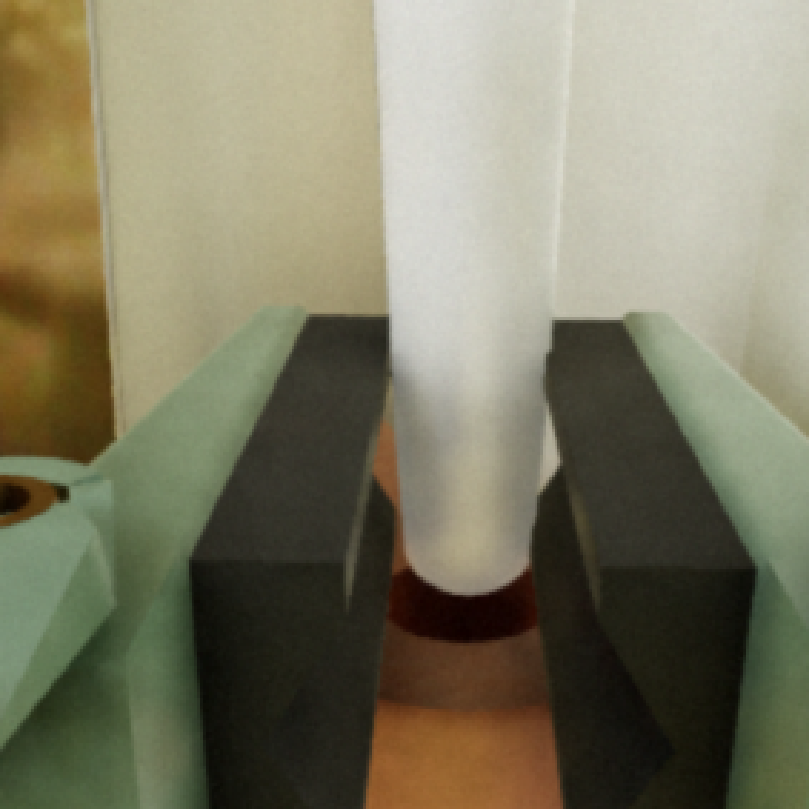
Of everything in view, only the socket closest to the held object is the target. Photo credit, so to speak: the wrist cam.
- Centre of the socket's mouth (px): (466, 597)
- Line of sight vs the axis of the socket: 61 degrees
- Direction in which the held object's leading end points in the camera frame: [0.00, 0.71, 0.70]
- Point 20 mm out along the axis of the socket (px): (470, 401)
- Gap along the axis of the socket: 0.45 cm
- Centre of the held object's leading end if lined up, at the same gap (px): (467, 555)
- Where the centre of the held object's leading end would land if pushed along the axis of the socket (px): (468, 598)

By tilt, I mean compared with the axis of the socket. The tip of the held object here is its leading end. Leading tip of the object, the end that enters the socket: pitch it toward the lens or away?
Toward the lens

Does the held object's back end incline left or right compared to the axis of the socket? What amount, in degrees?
0 degrees

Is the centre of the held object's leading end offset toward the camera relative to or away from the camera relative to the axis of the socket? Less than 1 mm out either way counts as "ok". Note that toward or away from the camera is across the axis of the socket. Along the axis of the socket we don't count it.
ok

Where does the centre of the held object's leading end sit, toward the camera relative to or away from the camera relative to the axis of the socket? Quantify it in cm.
0.02 cm toward
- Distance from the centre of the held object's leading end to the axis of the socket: 0.02 cm
